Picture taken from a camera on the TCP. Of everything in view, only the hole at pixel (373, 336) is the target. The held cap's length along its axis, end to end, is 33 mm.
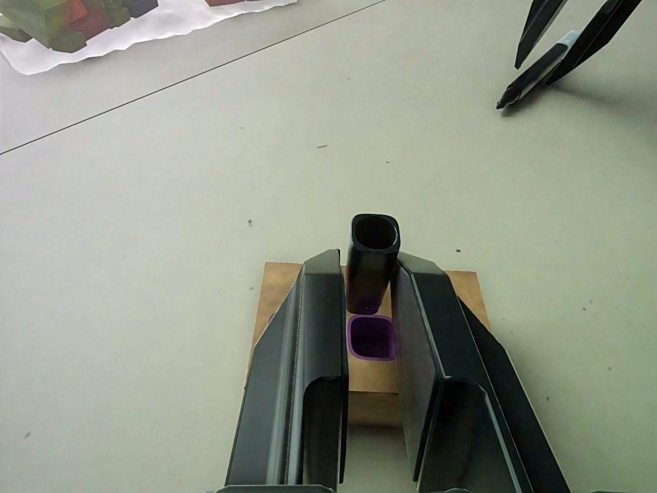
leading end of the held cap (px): (361, 300)
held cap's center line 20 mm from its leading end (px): (369, 263)
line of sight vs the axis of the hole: 29.7 degrees
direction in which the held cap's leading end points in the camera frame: [-0.03, 0.56, 0.83]
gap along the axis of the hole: 7.7 mm
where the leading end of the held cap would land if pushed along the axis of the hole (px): (358, 314)
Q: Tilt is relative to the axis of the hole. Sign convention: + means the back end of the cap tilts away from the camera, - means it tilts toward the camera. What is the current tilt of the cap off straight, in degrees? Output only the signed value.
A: -7.1
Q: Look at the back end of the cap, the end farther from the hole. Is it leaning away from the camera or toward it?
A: Toward it
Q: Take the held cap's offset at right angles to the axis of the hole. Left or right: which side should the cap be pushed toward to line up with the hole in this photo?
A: right
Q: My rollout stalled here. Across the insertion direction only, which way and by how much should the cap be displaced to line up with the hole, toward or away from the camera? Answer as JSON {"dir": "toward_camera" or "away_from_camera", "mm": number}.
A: {"dir": "toward_camera", "mm": 6.1}
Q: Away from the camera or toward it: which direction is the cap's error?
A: Away from the camera.
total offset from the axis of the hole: 8.2 mm
